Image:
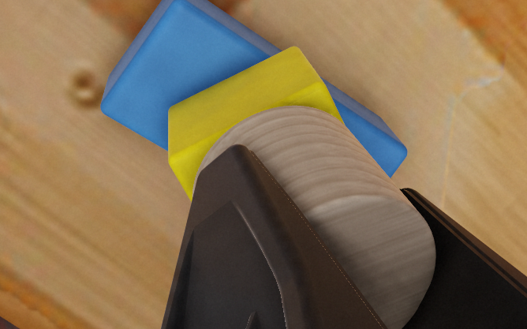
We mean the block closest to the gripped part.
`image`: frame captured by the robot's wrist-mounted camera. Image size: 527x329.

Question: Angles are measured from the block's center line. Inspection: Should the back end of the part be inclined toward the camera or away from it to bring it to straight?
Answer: The back end should be inclined 12° toward the camera.
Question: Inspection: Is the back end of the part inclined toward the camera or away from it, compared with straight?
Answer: The back end is inclined 12° away from the camera.
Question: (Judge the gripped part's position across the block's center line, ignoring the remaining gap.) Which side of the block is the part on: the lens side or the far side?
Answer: the lens side
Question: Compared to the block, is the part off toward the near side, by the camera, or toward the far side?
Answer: Toward the near side, 5.0 mm.
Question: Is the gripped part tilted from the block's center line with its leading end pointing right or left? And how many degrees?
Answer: 7° left
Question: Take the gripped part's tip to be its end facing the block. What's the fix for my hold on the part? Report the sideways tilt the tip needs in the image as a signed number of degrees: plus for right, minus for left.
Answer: 7°
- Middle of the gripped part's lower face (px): (279, 183)
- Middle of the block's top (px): (285, 195)
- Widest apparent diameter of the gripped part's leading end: 178 px
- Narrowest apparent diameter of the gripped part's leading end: 140 px
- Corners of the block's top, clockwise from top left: (164, 160), (324, 80), (394, 226), (249, 303)
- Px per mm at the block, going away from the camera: 5.0
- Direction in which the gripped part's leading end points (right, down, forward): [-0.41, -0.40, 0.82]
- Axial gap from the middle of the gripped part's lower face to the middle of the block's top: 5.3 mm
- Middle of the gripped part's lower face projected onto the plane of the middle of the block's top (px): (275, 172)
